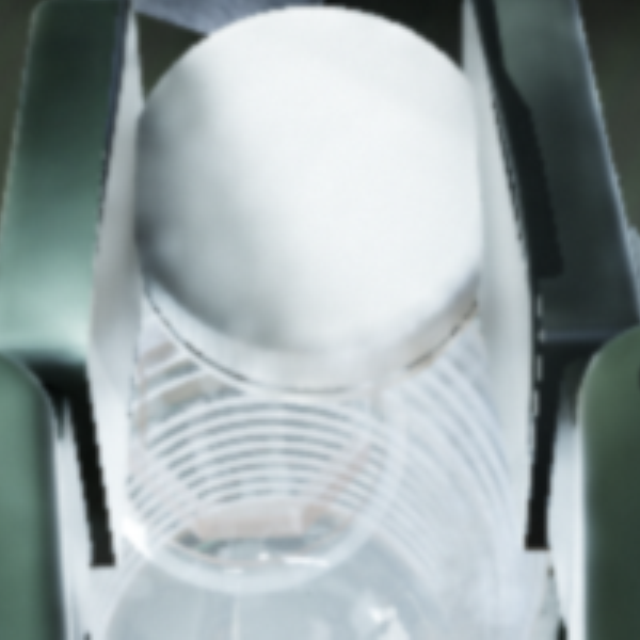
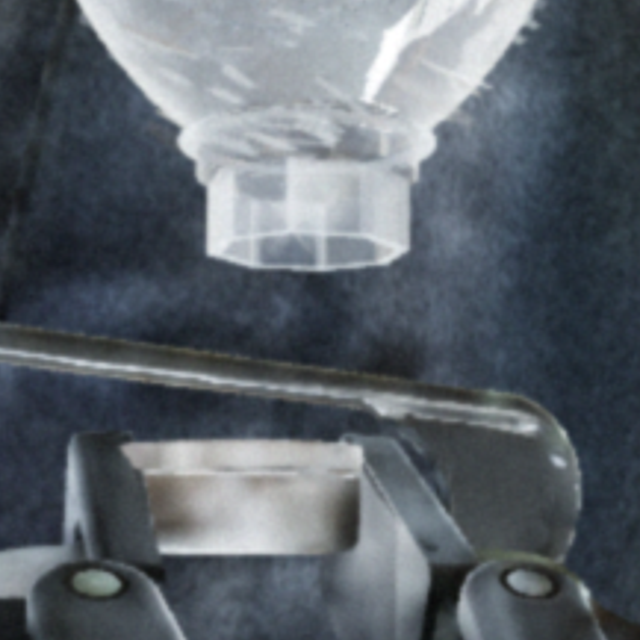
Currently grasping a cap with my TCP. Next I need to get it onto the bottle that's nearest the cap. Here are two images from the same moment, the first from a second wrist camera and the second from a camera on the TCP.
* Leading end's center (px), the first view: [315, 229]
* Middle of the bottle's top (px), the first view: [245, 394]
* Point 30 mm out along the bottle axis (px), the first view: [232, 273]
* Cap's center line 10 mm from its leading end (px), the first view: [313, 178]
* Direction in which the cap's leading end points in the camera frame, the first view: [0.01, 0.42, 0.91]
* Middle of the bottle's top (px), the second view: [307, 251]
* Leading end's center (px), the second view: [239, 447]
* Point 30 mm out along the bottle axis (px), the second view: [304, 518]
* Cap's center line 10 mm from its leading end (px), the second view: [238, 534]
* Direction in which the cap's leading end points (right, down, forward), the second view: [0.01, -0.99, 0.10]
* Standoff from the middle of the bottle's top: 21.9 mm
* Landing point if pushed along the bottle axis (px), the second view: [242, 259]
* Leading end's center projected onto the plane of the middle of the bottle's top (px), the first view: [315, 321]

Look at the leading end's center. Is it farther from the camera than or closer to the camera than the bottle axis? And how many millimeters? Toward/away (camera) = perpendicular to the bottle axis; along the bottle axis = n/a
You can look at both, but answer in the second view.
Farther, 5.0 mm

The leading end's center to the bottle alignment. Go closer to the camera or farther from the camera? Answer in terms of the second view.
Closer

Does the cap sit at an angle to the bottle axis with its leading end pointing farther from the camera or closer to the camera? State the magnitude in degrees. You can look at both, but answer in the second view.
Closer, 0.3 degrees

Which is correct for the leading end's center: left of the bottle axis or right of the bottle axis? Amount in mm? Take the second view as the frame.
Left, 7.5 mm

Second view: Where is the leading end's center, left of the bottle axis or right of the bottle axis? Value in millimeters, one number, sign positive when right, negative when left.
-7.5
